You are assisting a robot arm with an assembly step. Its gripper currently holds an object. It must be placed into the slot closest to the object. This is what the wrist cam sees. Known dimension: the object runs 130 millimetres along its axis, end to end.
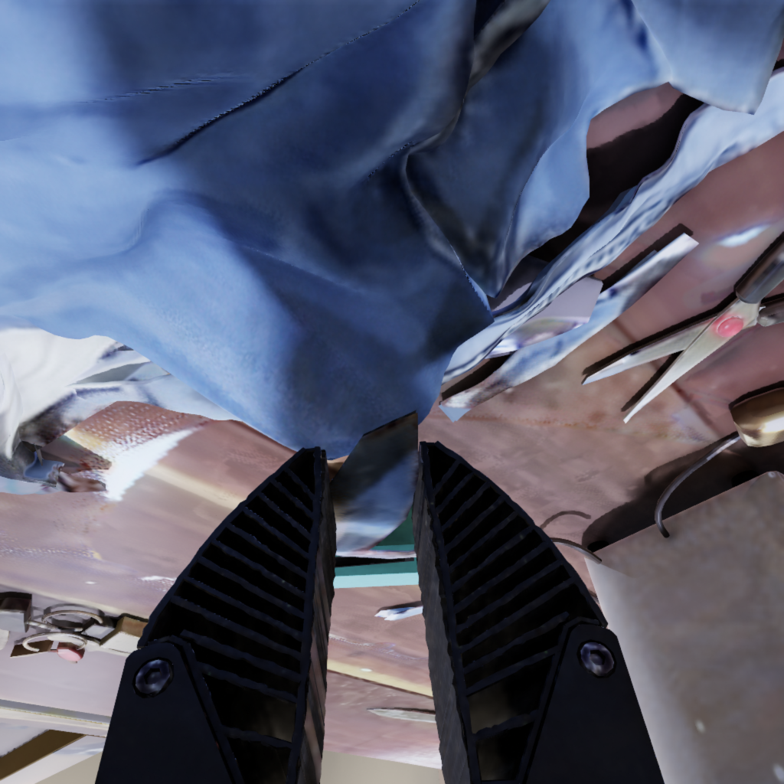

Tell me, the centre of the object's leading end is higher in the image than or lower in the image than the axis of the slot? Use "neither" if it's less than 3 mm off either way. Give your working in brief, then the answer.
Leading end at (396, 556), slot at (357, 560)
Gap along the axis ≈ 37.7 mm
Pushed straight in, it lands at (398, 574)
Its miss has a component of 14.3 px down in the image
Scale that way ≈ 2.34 px/mm
Offset = 14.3 / 2.34 = 6.1 mm
So: lower

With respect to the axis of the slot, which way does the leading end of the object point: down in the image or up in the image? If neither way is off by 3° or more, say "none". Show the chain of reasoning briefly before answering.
Leading end at (396, 556)
50 mm back along its center line: (397, 526)
If it were straight, that would be at (393, 522)
The difference has a component of 4.4 px down in the image
At about 3.34 px/mm, that's 4.4 / 3.34 = 1.3 mm
Its back end leans asin(1.3 / 50) = 1° that way, so its leading end points up in the image
So: none

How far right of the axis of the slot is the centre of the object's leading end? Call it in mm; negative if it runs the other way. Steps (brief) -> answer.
Leading end at (396, 556), slot at (357, 560)
Gap along the axis ≈ 37.7 mm
Pushed straight in, it lands at (398, 574)
Its miss has a component of 41.2 px right
Scale that way ≈ 2.26 px/mm
Offset = 41.2 / 2.26 = 18.2 mm
So: +18.2
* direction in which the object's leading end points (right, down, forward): [0.01, 0.44, 0.90]
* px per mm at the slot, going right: 2.2
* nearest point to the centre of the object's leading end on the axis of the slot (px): (349, 540)
